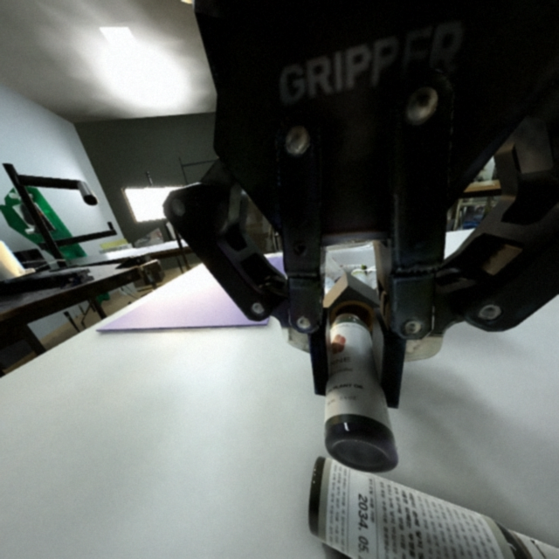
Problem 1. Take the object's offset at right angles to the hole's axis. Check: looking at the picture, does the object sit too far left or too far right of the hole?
Too far left
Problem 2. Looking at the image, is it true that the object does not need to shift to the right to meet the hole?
No
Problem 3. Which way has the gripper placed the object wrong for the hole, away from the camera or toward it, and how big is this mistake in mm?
Toward the camera, 2.6 mm.
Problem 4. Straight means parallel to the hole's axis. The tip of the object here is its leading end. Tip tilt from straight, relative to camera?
4° toward the camera.
